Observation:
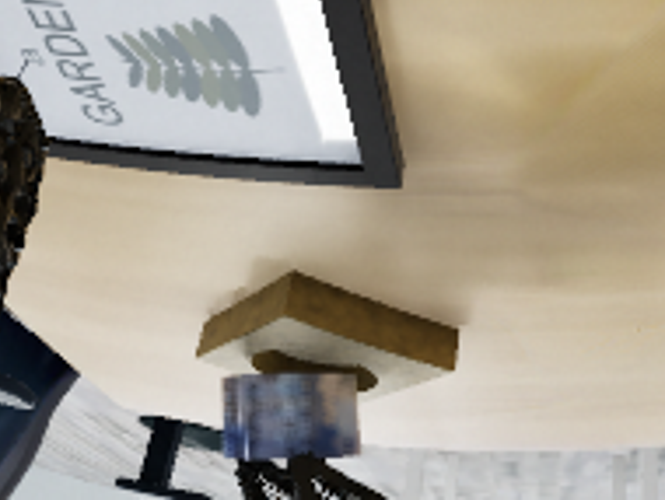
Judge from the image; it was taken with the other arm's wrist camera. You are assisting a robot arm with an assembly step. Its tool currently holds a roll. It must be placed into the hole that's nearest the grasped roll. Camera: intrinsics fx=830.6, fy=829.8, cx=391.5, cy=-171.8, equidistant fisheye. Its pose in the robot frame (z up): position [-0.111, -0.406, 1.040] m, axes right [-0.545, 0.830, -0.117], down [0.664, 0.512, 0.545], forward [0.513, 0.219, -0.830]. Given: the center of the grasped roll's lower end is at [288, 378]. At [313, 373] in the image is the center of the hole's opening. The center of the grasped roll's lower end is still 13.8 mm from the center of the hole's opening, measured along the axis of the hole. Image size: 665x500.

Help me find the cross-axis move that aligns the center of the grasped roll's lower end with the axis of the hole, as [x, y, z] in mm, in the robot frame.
[13.4, 22.5, 0.0]

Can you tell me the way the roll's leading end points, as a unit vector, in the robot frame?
[-0.11, -0.30, -0.95]

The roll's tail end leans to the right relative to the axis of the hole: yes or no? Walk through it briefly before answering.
Leading end at [288, 378]
50 mm back along its center line: [292, 453]
If it were straight, that would be at [274, 450]
The difference has a component of 18.7 px to the right
At about 1.68 px/mm, that's 18.7 / 1.68 = 11.1 mm
Its tail end leans asin(11.1 / 50) = 13° that way, so its leading end points to the left
=> Yes

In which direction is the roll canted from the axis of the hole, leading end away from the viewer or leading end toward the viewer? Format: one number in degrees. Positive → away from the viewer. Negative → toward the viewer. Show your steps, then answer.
If it were straight, the roll would be seen about 72° from end-on
It's seen about 86° from end-on
Its tail end leans 86 - 72 = 14° away from the viewer, so its leading end points toward the viewer
=> -14
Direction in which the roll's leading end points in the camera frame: [-0.08, -0.74, 0.67]
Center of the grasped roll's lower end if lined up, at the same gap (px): [310, 391]
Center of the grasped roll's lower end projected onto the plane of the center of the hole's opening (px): [292, 359]
